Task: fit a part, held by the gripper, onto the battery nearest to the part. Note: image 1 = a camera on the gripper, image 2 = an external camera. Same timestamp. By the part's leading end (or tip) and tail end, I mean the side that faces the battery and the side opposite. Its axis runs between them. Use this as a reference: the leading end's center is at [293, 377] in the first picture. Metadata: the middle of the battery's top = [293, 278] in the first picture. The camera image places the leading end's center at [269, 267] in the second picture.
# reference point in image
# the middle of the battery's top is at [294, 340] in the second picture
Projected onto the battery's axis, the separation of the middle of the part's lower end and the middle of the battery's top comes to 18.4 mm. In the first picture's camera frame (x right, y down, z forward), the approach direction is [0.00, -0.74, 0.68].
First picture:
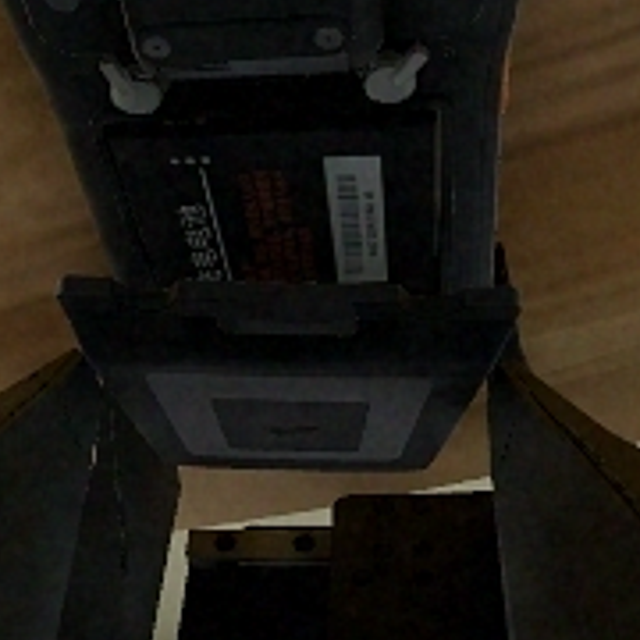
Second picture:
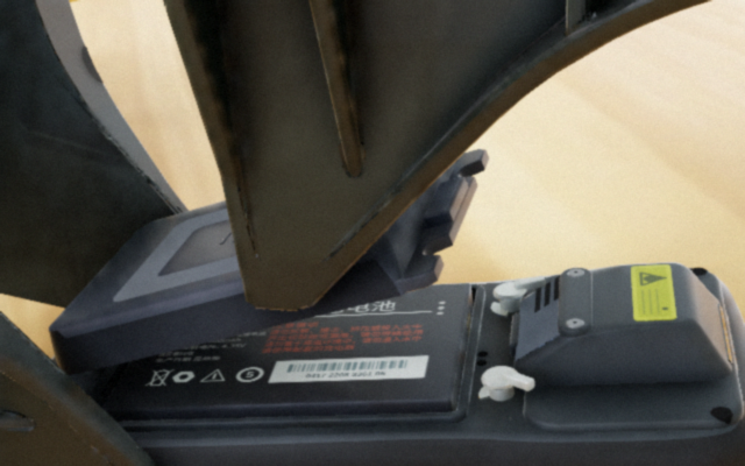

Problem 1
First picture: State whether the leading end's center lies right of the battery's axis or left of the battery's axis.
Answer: Right
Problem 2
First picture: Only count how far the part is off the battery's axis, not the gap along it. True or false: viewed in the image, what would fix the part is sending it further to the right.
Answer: False
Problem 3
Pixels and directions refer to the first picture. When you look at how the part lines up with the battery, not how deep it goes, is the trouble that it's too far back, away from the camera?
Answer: Yes
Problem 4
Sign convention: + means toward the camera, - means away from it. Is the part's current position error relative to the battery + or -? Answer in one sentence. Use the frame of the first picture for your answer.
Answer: The error is -.
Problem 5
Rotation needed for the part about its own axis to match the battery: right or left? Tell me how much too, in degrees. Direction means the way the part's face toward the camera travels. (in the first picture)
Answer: Left, 6°
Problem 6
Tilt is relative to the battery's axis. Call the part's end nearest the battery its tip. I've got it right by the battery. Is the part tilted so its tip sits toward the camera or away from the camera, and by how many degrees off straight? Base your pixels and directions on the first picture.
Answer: Tip toward the camera, 14°
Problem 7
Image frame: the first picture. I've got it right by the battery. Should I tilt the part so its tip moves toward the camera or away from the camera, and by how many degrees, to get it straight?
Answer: Tip away from the camera, 14°
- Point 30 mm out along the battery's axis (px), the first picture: [286, 434]
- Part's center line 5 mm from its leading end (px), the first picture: [292, 406]
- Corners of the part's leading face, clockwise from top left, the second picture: [147, 252], [491, 156], [436, 287], [31, 385]
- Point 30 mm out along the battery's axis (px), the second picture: [270, 215]
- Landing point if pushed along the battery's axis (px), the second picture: [284, 342]
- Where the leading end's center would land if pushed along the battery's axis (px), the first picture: [297, 285]
